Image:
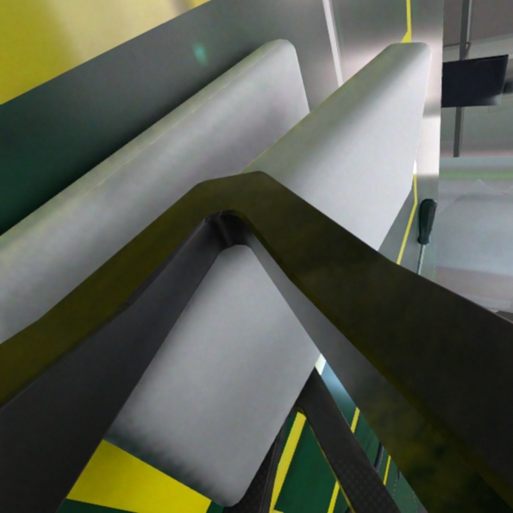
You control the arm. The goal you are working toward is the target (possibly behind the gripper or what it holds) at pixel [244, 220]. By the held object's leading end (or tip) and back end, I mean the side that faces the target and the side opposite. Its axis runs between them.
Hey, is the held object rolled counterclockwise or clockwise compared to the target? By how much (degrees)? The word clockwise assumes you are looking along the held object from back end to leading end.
clockwise, 3 deg
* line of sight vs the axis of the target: 53 deg
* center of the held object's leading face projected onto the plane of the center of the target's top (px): (250, 214)
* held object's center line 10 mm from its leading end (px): (329, 225)

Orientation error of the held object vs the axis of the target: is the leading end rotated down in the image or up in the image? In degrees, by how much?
up, 10 deg

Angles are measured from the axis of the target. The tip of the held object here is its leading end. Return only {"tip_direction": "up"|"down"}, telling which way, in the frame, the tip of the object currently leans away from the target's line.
{"tip_direction": "up"}

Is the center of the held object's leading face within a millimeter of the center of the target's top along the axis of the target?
no
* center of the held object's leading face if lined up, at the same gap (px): (298, 224)
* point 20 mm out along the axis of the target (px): (291, 224)
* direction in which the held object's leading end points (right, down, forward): [-0.83, -0.27, 0.49]
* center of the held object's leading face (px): (303, 217)

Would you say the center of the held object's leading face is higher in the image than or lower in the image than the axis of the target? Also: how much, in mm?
higher, 2 mm

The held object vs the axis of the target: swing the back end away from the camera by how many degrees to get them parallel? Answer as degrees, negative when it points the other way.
0

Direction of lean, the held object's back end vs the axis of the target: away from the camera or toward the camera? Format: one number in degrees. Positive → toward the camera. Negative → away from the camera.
0

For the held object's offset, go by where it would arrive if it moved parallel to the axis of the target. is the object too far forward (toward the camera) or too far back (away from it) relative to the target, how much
too far back, 3 mm

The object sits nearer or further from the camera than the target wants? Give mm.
Further, 3 mm.
